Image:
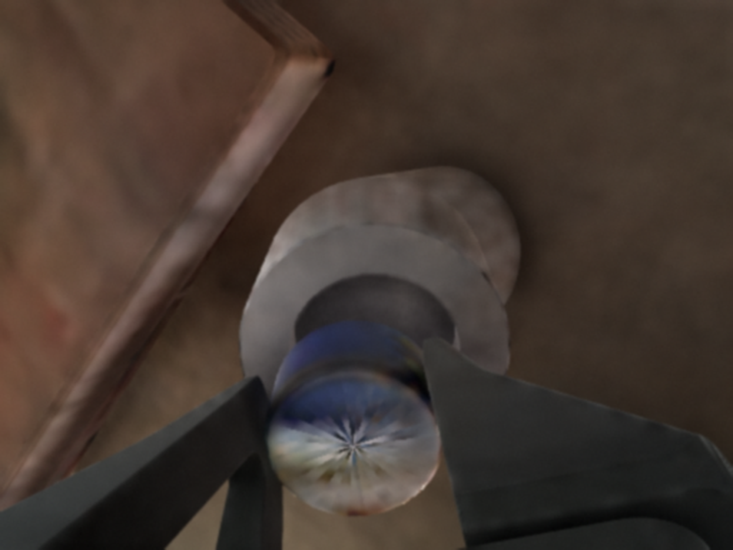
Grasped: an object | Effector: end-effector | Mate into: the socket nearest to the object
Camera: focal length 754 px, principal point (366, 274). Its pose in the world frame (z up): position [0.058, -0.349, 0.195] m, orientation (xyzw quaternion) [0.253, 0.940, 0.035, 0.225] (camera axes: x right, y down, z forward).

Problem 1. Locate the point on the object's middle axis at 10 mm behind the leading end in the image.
(354, 425)
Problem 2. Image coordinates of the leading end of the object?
(356, 395)
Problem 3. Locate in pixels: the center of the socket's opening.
(374, 353)
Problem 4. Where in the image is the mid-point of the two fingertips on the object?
(350, 388)
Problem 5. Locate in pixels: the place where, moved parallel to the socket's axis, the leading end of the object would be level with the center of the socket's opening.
(357, 390)
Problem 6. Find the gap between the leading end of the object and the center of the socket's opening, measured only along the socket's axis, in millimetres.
2.0 mm
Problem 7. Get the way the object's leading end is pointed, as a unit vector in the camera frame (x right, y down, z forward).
[0.02, -0.35, 0.94]
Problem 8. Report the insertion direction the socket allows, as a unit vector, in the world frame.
[0.24, -0.34, -0.91]
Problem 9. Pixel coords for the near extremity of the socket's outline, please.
(377, 272)
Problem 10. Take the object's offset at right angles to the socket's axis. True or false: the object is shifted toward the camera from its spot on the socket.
False
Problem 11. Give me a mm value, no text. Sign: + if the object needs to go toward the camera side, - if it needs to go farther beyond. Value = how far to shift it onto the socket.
7.7
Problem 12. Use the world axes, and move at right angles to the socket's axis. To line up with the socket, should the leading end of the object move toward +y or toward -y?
-y
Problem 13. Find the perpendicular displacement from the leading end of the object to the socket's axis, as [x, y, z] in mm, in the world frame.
[-6.9, -4.5, -0.1]
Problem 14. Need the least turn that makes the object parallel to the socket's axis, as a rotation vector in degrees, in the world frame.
[0, 0, 0]
